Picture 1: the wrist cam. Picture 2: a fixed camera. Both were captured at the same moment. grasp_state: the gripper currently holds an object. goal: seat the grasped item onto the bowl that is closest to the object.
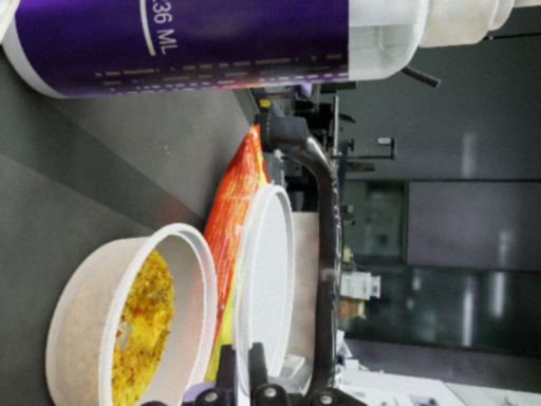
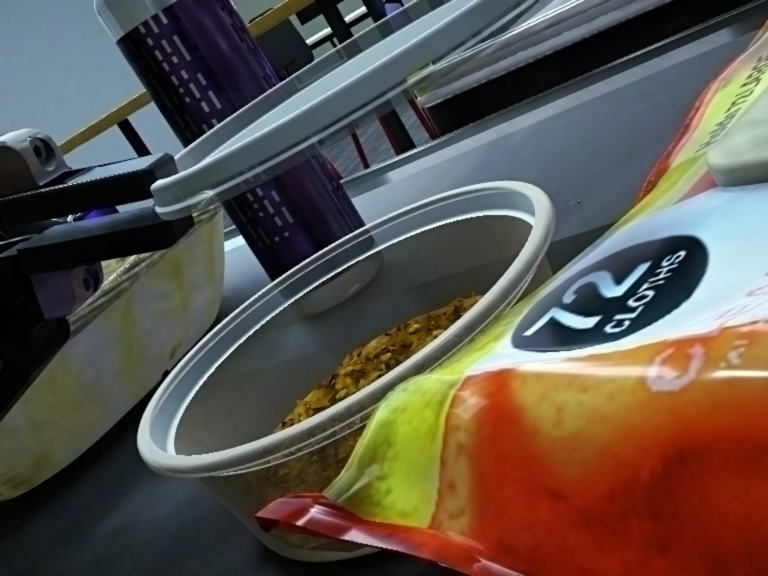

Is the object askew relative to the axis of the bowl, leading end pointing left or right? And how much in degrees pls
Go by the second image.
0.6 deg right

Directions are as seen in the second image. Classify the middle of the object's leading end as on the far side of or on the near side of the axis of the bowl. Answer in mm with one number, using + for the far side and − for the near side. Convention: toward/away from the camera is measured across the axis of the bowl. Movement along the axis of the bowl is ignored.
11.7

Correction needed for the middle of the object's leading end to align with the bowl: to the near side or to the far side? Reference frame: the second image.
near side

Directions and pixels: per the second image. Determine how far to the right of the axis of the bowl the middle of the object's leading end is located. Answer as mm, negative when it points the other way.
36.0

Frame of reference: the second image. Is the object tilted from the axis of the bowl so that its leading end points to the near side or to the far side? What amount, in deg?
0.2 deg to the far side

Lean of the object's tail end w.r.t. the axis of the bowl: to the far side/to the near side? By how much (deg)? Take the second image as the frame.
0.2 deg to the near side
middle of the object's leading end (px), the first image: (265, 284)
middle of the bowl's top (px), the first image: (178, 330)
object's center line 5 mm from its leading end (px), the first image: (273, 284)
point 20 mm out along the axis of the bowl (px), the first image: (212, 334)
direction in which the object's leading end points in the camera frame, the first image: [-0.97, -0.02, 0.23]
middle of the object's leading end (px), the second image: (369, 82)
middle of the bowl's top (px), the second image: (335, 304)
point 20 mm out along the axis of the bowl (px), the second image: (293, 239)
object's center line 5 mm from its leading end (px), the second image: (358, 64)
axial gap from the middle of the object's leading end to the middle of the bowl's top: 41.7 mm
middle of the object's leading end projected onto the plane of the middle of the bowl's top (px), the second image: (447, 222)
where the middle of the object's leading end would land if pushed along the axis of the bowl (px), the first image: (201, 279)
